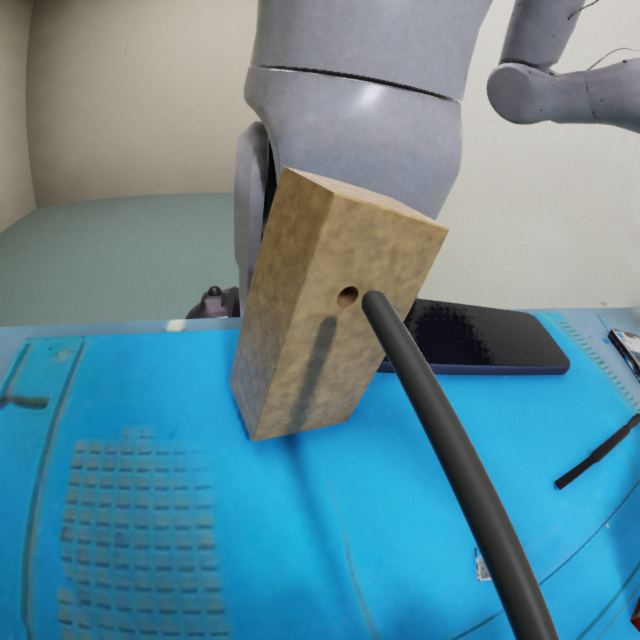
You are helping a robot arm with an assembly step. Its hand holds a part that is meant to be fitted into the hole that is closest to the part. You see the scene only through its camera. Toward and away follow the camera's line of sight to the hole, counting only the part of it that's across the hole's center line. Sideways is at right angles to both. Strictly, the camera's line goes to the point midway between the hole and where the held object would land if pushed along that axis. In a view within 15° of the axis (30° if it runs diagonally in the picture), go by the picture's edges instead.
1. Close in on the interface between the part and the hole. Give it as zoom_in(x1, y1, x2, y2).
zoom_in(250, 180, 530, 460)
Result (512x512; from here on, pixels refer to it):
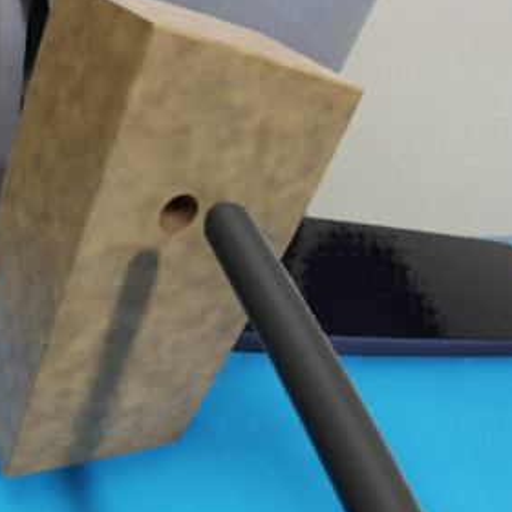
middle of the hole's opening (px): (178, 214)
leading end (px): (218, 209)
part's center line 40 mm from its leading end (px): (374, 496)
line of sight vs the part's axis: 48°
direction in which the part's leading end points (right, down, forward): [-0.27, -0.70, 0.66]
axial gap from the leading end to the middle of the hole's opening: 13.4 mm
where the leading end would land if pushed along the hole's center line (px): (166, 160)
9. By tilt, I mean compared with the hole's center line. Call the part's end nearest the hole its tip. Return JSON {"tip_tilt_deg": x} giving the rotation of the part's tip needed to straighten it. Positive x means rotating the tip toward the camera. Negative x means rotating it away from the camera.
{"tip_tilt_deg": 3}
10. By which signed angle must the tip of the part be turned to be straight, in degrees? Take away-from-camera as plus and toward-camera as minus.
-3°
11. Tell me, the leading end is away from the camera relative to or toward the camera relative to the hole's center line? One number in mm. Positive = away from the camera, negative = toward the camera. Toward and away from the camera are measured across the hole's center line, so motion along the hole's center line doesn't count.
-10.0
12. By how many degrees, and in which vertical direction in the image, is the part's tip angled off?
12° up
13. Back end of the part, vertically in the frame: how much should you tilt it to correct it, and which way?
12°, up
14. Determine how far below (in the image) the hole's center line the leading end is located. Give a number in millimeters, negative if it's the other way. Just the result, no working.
-4.4
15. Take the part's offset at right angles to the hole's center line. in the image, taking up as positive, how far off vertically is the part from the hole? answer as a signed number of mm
+4.4 mm
